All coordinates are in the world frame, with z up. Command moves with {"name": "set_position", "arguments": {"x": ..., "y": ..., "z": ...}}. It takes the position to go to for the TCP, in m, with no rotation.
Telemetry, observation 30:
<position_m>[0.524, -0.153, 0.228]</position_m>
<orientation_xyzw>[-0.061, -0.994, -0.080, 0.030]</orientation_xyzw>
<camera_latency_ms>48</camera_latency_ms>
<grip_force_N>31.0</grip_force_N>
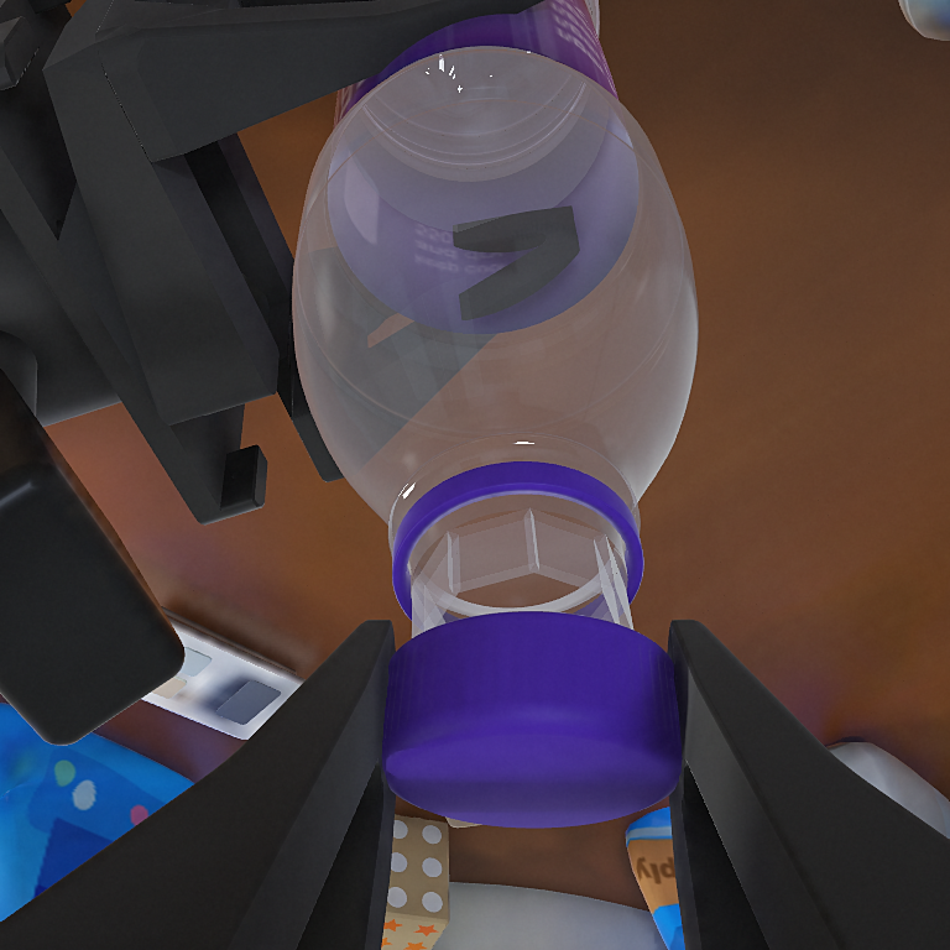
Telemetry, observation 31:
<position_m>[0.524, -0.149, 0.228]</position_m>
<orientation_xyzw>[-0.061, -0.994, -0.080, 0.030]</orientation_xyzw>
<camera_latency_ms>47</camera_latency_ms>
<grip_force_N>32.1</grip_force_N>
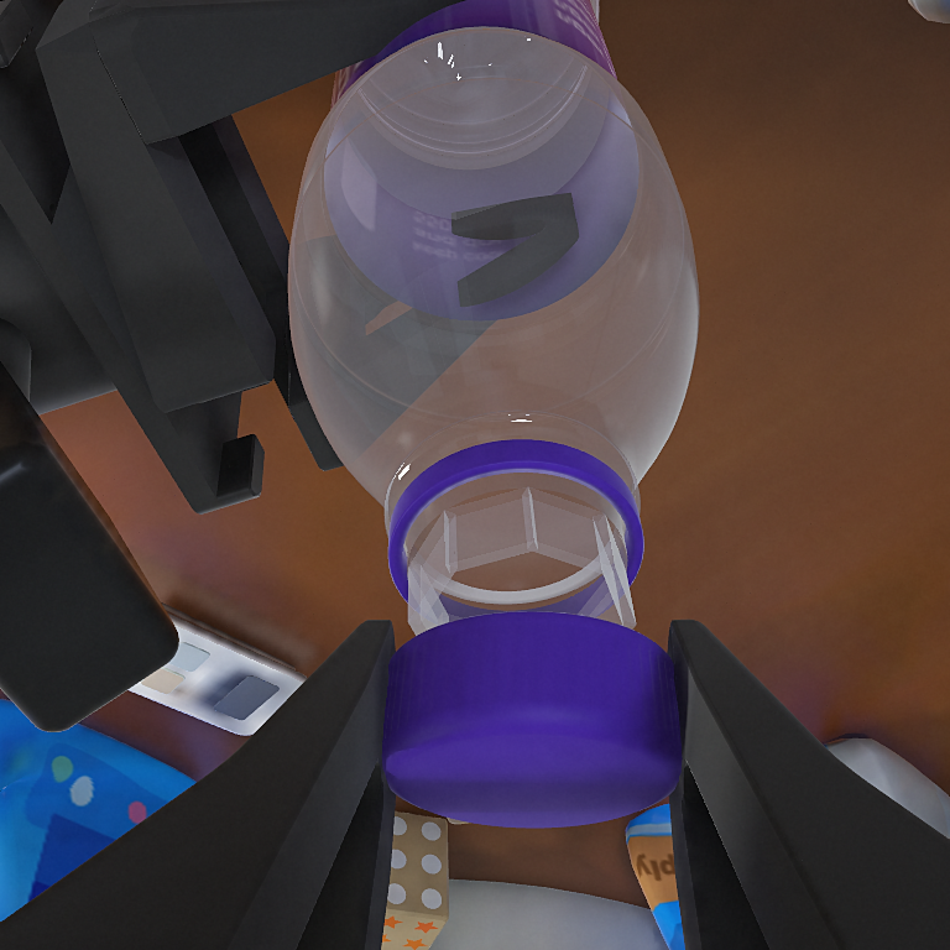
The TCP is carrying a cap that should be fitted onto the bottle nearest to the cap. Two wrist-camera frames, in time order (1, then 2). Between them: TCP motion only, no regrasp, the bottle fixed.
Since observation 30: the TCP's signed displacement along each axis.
[0.000, 0.004, 0.000]
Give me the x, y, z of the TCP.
[0.524, -0.149, 0.228]
